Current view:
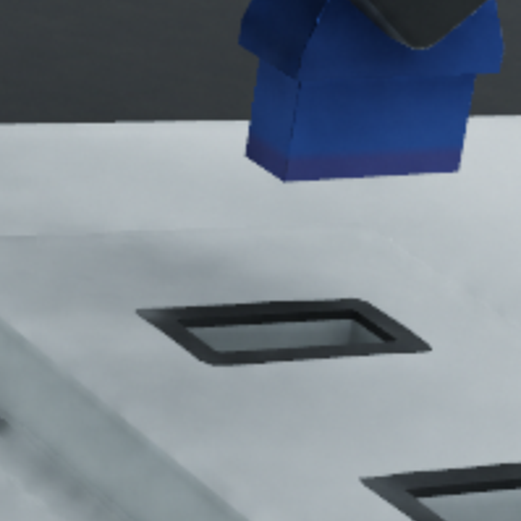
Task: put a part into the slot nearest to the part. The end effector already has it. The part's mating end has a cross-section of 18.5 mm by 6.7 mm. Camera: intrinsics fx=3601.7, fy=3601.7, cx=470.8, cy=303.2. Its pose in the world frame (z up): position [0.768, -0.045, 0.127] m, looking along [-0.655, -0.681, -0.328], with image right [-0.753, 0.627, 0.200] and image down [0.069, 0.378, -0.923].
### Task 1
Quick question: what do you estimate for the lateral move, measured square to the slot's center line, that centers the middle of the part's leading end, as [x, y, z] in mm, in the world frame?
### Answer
[2.8, -1.0, 0.0]

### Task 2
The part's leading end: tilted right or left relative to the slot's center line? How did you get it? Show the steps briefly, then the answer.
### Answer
Leading end at [352, 164]
10 mm back along its center line: [371, 55]
If it were straight, that would be at [374, 55]
The difference has a component of 3.4 px left
At about 11.58 px/mm, that's 3.4 / 11.58 = 0.3 mm
Its top leans asin(0.3 / 10) = 2° that way, so its leading end points right
Answer: Right

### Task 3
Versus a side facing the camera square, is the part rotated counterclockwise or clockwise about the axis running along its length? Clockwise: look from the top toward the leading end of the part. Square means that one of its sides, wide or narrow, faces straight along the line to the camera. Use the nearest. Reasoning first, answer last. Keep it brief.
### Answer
Across its leading end, its midline runs from [263, 168] to [438, 159]
Square to the camera, that would run from [248, 146] to [456, 181]
So it's rolled about 36° counterclockwise
Answer: Counterclockwise

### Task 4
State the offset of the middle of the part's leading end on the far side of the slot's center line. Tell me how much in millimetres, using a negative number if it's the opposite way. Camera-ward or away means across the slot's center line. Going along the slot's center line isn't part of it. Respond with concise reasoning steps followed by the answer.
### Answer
Leading end at [352, 164], slot at [287, 330]
Gap along the axis ≈ 16.0 mm
Pushed straight in, it lands at [318, 332]
Its miss has a component of 4.2 px away from the camera
Scale that way ≈ 3.88 px/mm
Offset = 4.2 / 3.88 = 1.1 mm
Answer: 1.1

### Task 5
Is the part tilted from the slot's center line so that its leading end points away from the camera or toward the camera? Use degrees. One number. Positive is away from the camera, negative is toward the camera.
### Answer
1

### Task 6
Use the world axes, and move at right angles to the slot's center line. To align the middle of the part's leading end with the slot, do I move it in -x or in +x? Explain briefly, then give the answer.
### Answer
Move right ≈ -2.7 mm, along [-0.75, 0.66, 0.00]
Move away from the camera ≈ -1.1 mm, along [-0.66, -0.75, 0.00]
x: -2.7 × -0.75 + -1.1 × -0.66 = 2.8 mm
Answer: +x

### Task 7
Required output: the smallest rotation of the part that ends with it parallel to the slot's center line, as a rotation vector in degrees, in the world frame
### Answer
[0, -2, 0]

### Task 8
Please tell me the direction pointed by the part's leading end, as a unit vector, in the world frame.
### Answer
[-0.03, 0.01, -1.00]

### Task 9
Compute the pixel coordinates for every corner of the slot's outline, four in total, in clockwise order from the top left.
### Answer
[172, 319], [354, 309], [399, 342], [217, 352]

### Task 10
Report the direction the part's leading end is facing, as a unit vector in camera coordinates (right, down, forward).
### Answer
[-0.17, 0.92, 0.35]
